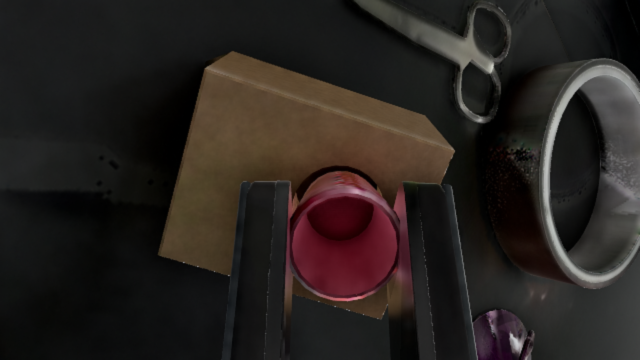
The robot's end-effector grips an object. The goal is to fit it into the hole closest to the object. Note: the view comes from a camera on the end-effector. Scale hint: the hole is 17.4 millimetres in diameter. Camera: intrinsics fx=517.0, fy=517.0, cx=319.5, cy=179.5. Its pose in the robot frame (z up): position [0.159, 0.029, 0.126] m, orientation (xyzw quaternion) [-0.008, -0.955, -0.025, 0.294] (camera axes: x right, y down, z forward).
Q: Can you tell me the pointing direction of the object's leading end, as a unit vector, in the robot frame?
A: [-0.55, -0.19, -0.81]
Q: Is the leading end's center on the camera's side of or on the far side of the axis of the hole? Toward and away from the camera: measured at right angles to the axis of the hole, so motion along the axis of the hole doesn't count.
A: Camera's side
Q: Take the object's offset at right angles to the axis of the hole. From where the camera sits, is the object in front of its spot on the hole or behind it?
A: in front
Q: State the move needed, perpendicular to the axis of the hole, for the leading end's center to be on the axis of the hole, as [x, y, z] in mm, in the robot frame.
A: [-0.3, 2.7, -0.8]
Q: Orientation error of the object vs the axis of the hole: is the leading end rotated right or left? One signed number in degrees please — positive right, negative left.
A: -1
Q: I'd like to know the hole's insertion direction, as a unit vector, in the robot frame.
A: [-0.54, -0.29, -0.79]
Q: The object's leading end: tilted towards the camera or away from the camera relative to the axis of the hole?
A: Away
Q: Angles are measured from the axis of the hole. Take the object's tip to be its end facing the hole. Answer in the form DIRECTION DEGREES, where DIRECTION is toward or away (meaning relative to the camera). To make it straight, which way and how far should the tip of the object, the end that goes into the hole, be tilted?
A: toward 6
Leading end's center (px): [339, 205]
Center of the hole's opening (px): [337, 209]
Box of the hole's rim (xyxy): [292, 165, 383, 250]
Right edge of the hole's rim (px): [384, 205]
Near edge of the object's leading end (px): [336, 169]
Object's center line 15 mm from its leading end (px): [343, 234]
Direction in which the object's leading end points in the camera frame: [0.00, -0.24, 0.97]
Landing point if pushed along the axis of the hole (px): [338, 195]
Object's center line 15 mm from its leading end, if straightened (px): [342, 243]
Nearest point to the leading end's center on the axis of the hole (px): [338, 220]
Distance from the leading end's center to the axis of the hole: 2.9 mm
